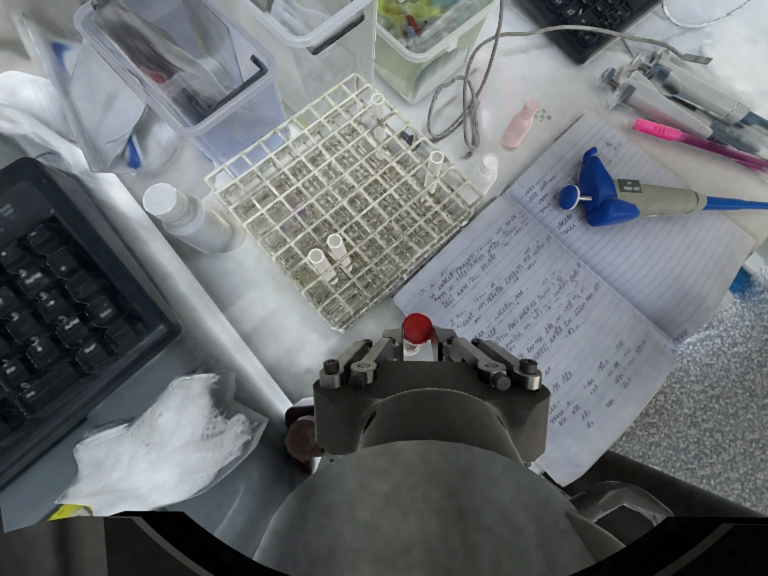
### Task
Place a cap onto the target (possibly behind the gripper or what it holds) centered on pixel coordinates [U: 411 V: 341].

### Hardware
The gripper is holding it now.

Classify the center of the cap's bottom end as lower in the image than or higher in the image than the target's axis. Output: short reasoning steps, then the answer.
Leading end at x=416, y=330, target at x=411, y=341
Gap along the axis ≈ 19.9 mm
Pushed straight on, it lands at x=413, y=332
Its miss has a component of 9.1 px up in the image
Scale that way ≈ 1.24 px/mm
Offset = 9.1 / 1.24 = 7.3 mm
Answer: Higher
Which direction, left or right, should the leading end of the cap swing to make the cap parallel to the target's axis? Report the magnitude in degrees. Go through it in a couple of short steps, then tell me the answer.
Leading end at x=416, y=330
10 mm back along its center line: x=416, y=328
If it were straight, that would be at x=418, y=329
The difference has a component of 1.4 px left
At about 1.38 px/mm, that's 1.4 / 1.38 = 1.0 mm
Its tail end leans asin(1.0 / 10) = 6° that way, so its leading end points right
Answer: Left, 6°
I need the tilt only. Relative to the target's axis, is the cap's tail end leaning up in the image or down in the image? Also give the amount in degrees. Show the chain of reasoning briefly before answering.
Leading end at x=416, y=330
10 mm back along its center line: x=416, y=328
If it were straight, that would be at x=418, y=329
The difference has a component of 0.9 px up in the image
At about 1.39 px/mm, that's 0.9 / 1.39 = 0.6 mm
Its tail end leans asin(0.6 / 10) = 3° that way, so its leading end points down in the image
Answer: Up, 3°
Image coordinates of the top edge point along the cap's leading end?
x=416, y=315
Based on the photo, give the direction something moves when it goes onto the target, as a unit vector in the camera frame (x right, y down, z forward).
[-0.02, 0.20, 0.98]
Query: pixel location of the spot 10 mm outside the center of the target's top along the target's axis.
x=412, y=340
